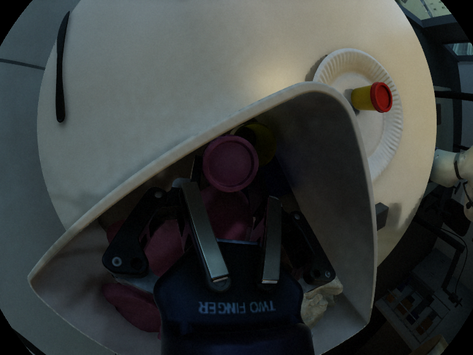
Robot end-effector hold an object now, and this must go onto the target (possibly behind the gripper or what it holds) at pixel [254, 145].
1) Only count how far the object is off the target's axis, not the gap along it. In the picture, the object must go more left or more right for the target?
More right
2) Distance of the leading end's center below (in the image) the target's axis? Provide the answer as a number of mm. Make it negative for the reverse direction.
+12.5
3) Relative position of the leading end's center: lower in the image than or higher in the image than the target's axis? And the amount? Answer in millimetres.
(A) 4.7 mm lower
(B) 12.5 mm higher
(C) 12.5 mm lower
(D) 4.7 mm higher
C
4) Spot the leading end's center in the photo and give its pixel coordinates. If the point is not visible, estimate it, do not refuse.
(229, 163)
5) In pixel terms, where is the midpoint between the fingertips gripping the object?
(226, 168)
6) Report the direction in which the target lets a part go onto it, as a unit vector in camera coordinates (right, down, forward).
[-0.16, -0.30, 0.94]
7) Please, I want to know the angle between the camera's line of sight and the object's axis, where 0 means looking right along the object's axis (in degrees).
14°
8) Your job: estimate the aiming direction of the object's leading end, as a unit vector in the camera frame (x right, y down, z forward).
[-0.24, -0.21, 0.95]
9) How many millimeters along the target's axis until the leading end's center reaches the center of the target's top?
Unclear from this far: roughly 12 to 31 mm. A closer look would help.
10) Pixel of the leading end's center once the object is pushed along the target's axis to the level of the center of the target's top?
(227, 159)
